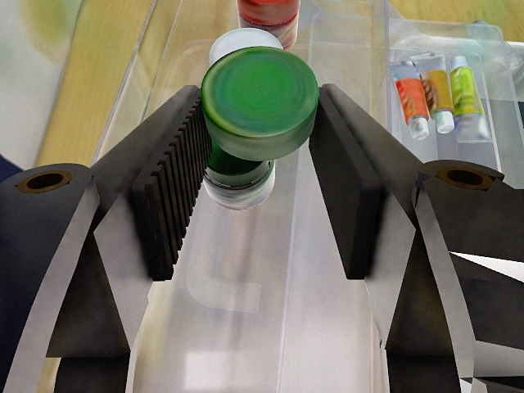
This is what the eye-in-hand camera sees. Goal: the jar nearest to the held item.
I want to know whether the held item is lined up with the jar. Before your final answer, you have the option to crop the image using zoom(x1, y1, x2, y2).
zoom(170, 50, 380, 260)
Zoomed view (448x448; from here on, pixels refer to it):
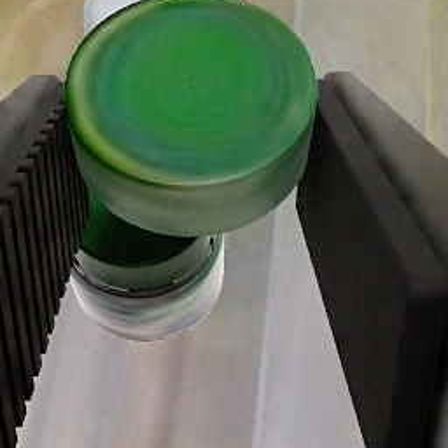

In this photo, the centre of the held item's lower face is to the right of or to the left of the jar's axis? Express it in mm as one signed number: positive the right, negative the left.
10.2

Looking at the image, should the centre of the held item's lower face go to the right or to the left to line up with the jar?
left

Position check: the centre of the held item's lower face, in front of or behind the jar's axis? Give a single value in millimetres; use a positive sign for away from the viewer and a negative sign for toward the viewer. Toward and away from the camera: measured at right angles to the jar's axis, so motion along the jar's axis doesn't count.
-9.7

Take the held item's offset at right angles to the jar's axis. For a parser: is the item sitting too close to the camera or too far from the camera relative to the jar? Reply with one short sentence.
It is too close to the camera.
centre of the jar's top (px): (135, 201)
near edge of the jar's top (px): (142, 268)
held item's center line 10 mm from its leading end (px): (190, 89)
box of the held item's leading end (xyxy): [75, 51, 309, 237]
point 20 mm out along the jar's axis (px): (124, 133)
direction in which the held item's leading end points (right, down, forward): [0.02, 0.43, 0.90]
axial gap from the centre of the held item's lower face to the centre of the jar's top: 29.4 mm
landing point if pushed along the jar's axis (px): (196, 240)
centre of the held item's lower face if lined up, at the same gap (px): (117, 93)
